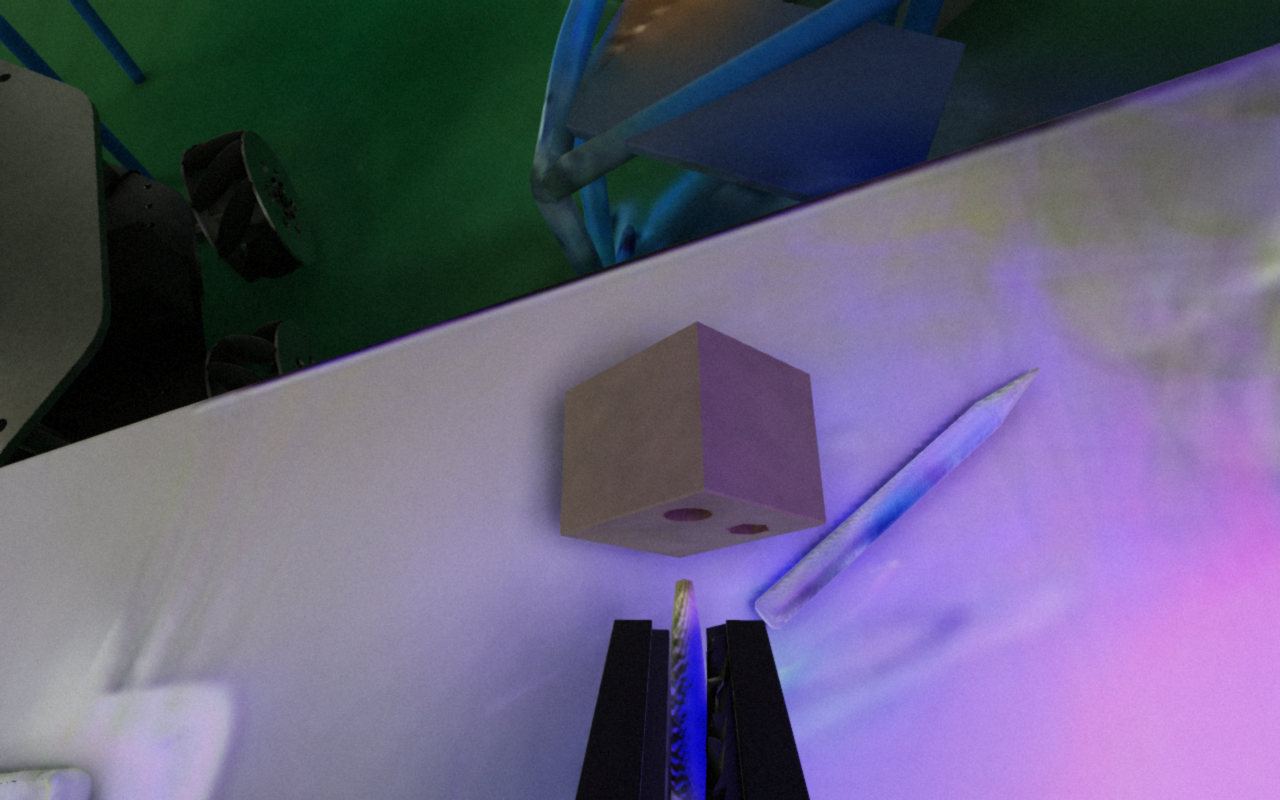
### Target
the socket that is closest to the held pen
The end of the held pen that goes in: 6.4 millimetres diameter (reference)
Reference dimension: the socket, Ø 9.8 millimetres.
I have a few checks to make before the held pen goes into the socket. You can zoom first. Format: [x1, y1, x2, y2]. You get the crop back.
[560, 470, 850, 760]
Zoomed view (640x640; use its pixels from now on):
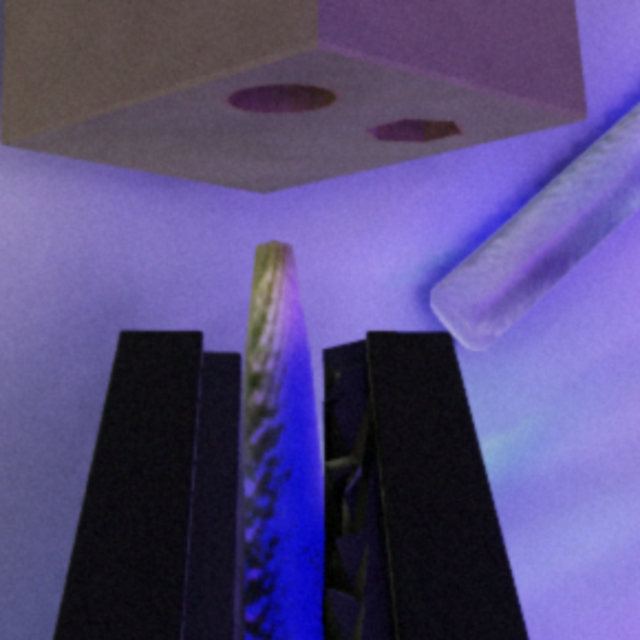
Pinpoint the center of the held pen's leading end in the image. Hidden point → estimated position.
[274, 240]
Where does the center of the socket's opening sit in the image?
[281, 99]
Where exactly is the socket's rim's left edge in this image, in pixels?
[227, 100]
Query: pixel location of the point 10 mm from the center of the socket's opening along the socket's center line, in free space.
[285, 210]
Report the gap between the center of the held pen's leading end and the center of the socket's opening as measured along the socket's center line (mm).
13 mm
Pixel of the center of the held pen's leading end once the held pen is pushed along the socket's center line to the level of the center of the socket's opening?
[269, 95]
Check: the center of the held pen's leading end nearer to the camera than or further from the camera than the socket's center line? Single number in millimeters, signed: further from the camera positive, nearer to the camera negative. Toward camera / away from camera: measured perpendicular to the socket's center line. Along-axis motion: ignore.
-1
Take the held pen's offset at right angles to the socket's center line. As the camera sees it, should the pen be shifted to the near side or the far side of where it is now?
the far side
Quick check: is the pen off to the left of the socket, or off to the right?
It's off to the left.
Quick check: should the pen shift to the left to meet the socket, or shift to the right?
It should shift to the right.
